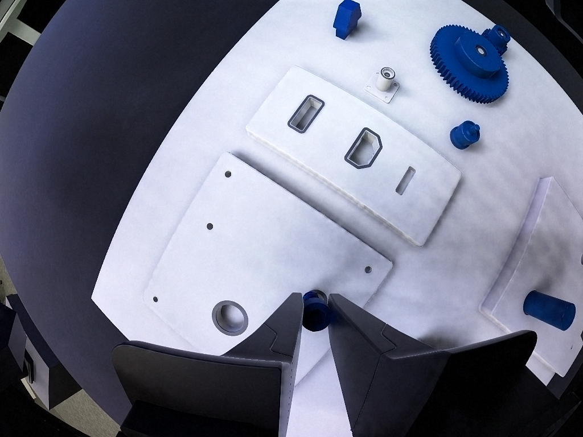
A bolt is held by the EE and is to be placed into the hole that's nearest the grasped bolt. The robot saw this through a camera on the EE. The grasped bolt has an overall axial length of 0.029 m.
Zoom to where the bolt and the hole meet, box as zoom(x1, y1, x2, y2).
zoom(260, 240, 360, 340)
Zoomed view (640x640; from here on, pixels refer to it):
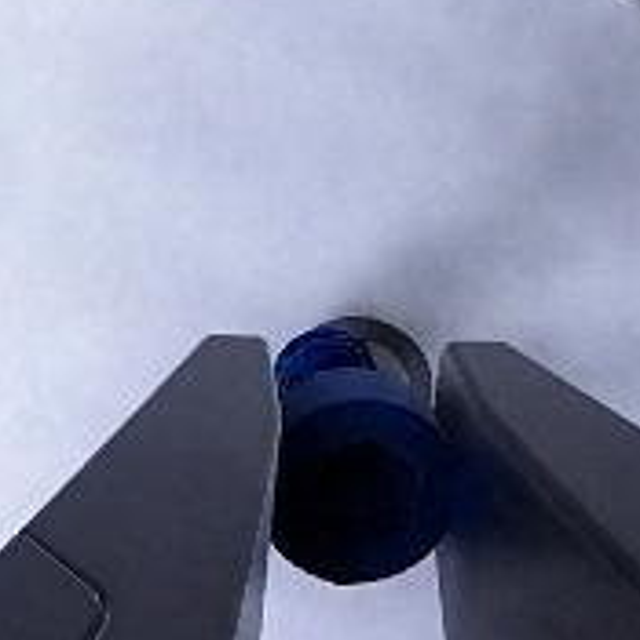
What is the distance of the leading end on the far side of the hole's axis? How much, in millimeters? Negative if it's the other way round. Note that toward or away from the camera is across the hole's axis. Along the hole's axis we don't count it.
-2.6
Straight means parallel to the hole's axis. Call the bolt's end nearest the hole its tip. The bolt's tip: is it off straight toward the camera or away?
Away, by 3°.
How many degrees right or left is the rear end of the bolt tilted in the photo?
7° right.
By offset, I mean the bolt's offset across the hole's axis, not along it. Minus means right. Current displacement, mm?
2.6 mm
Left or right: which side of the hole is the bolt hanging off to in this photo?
left
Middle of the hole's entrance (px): (354, 390)
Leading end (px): (322, 375)
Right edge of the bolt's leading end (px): (374, 378)
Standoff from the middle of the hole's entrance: 5.1 mm
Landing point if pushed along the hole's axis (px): (325, 357)
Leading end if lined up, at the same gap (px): (353, 409)
